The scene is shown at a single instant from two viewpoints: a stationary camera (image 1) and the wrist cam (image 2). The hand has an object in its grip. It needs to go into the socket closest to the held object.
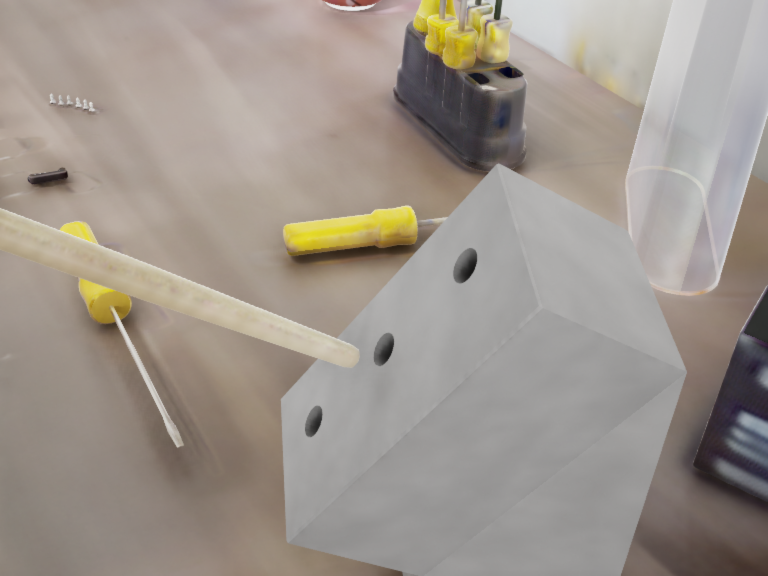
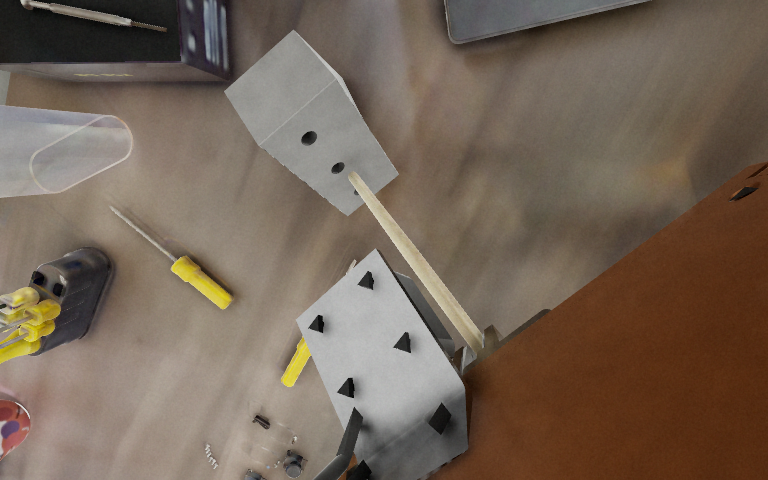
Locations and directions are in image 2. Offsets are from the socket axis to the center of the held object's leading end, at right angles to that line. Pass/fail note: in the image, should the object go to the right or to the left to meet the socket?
To the left

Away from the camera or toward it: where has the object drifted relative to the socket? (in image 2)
Away from it

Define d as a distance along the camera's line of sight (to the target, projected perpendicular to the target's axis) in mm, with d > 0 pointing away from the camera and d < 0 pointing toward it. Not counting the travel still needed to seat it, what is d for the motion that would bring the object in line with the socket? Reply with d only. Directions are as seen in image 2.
-2.3

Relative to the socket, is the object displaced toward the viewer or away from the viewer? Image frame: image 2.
Away from the viewer
